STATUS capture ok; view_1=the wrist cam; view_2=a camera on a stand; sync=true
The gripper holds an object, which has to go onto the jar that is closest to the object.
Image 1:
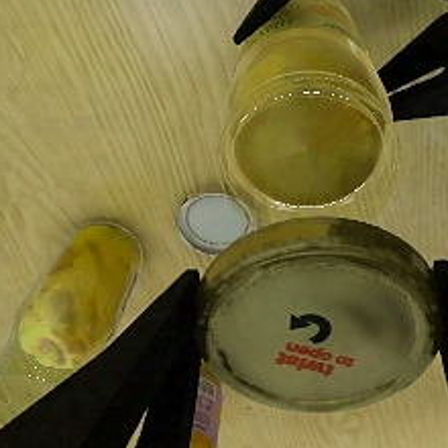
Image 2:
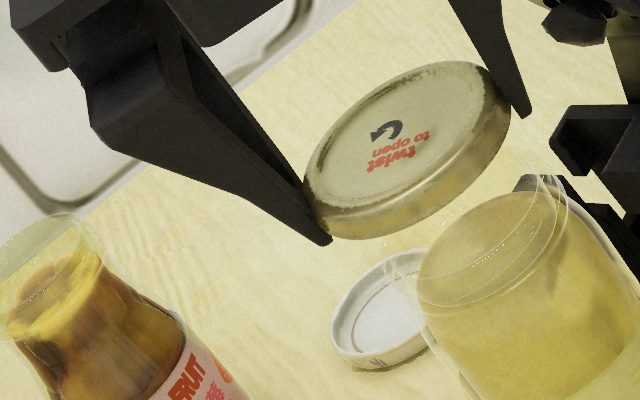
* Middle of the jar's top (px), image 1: [309, 174]
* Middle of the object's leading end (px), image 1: [316, 311]
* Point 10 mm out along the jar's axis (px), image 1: [310, 194]
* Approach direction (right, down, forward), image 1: [0.01, -0.48, 0.88]
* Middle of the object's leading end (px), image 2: [412, 158]
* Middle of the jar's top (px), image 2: [459, 212]
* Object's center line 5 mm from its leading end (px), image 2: [402, 144]
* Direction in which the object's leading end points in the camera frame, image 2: [0.53, 0.69, 0.49]
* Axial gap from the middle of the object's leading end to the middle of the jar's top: 31.6 mm
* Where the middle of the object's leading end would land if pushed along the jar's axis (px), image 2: [476, 245]
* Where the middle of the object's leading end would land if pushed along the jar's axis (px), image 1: [311, 224]
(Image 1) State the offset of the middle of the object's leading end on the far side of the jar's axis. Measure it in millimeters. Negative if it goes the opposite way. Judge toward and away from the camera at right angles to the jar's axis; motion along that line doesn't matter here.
+17.8
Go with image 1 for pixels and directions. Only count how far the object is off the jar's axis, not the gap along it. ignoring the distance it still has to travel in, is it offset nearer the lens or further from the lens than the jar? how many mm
further from the lens, 17.8 mm
